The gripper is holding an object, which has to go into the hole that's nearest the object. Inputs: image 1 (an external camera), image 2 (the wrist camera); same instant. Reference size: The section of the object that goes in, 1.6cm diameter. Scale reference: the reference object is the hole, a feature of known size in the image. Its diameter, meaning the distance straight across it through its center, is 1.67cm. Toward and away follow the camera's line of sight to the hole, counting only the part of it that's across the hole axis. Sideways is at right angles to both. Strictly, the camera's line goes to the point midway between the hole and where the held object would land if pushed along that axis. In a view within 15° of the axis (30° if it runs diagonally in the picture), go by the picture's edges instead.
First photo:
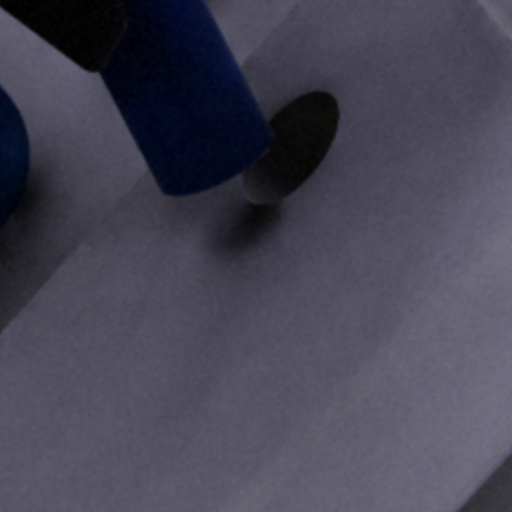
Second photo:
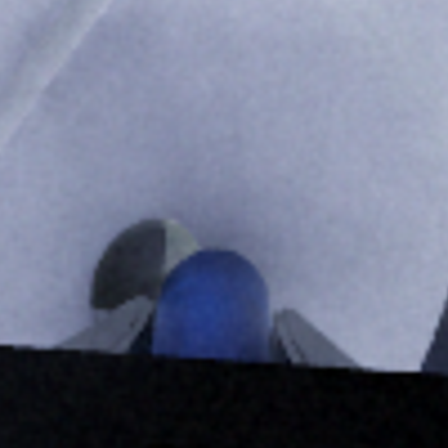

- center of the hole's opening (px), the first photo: [289, 146]
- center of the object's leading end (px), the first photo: [219, 166]
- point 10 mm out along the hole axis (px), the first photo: [235, 105]
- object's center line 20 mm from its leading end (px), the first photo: [148, 30]
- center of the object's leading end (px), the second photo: [214, 307]
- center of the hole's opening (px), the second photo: [148, 282]
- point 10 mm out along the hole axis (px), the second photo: [175, 306]
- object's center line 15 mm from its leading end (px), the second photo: [210, 348]
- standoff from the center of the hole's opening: 7.2 mm
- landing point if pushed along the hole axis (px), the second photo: [193, 290]
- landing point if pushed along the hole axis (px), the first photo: [258, 195]
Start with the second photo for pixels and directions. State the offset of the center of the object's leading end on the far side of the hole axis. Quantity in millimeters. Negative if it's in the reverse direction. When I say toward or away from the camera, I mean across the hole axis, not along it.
+6.9
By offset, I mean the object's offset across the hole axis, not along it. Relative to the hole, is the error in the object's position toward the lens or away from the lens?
Away from the lens
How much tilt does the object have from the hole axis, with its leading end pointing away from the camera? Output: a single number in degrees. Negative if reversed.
+22
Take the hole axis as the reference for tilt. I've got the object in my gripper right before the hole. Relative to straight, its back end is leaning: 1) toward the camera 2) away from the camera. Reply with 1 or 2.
1
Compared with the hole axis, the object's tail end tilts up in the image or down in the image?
down
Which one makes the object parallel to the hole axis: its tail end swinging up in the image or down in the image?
up
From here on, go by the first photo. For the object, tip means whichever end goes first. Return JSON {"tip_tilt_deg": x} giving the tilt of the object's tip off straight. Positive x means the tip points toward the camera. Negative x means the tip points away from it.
{"tip_tilt_deg": 12}
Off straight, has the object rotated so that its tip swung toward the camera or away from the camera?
Toward the camera
